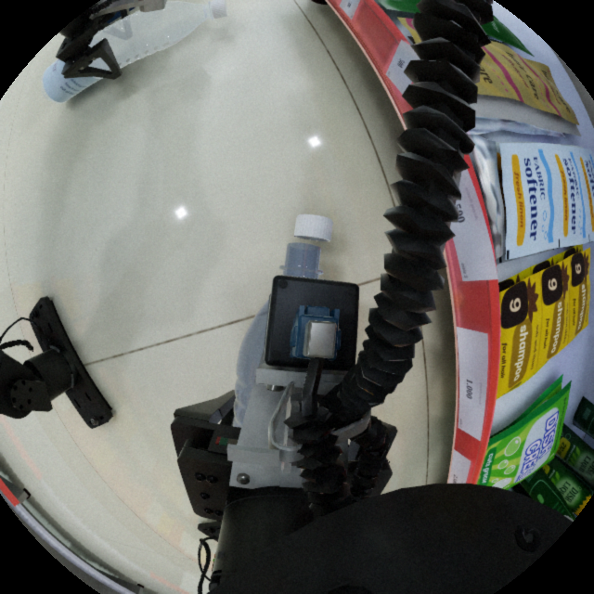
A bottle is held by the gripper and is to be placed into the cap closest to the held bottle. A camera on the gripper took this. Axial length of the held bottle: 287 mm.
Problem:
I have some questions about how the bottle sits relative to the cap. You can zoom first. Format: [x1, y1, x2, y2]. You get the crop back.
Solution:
[240, 190, 340, 290]
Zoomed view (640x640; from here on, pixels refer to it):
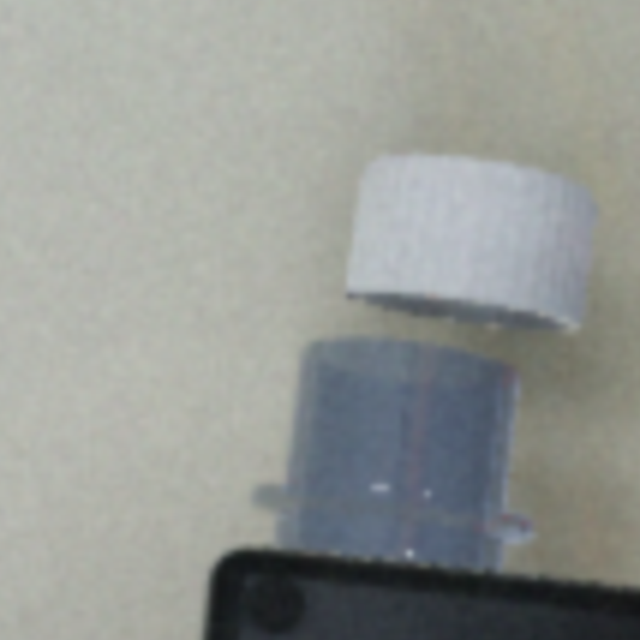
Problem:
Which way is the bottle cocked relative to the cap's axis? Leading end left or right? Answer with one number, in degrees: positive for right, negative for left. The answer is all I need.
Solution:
-1
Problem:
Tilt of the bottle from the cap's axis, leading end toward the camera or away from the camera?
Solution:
Away
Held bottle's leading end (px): (410, 364)
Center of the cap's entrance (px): (463, 311)
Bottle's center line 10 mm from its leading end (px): (399, 450)
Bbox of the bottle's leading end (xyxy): [301, 337, 519, 389]
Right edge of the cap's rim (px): (570, 327)
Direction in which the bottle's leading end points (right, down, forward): [0.12, -0.99, 0.00]
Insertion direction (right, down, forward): [0.14, -0.98, -0.15]
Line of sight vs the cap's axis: 85 degrees
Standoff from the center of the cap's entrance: 8.7 mm
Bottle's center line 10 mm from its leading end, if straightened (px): (397, 451)
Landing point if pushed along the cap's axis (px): (420, 289)
